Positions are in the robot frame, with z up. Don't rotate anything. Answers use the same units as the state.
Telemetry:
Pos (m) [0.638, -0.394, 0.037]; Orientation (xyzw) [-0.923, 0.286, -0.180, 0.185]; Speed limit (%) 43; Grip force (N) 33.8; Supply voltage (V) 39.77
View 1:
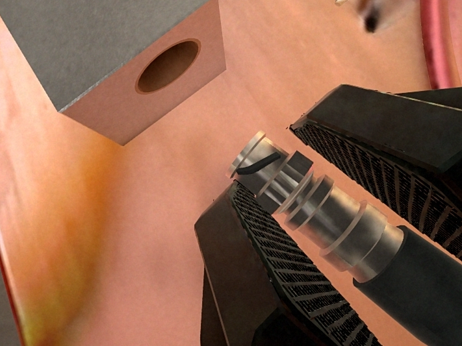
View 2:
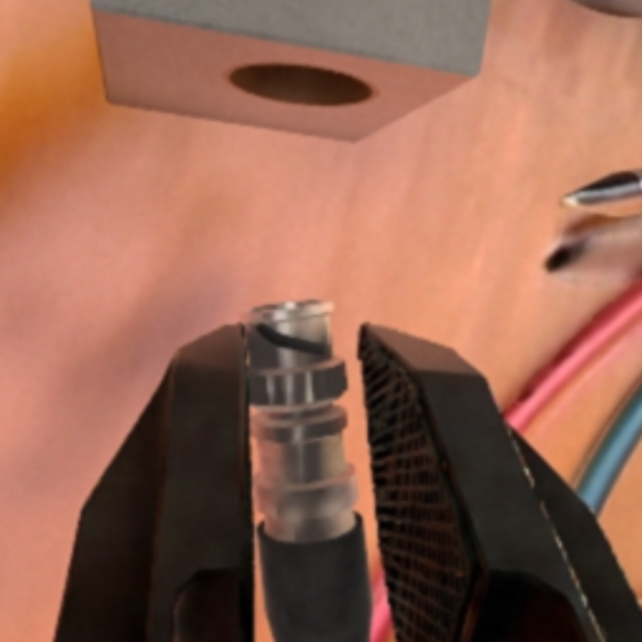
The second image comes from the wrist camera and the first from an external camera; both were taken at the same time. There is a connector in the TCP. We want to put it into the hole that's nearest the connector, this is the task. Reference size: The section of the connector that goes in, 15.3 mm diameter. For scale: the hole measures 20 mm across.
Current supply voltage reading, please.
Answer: 39.77 V
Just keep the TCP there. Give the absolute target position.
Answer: [0.638, -0.394, 0.037]
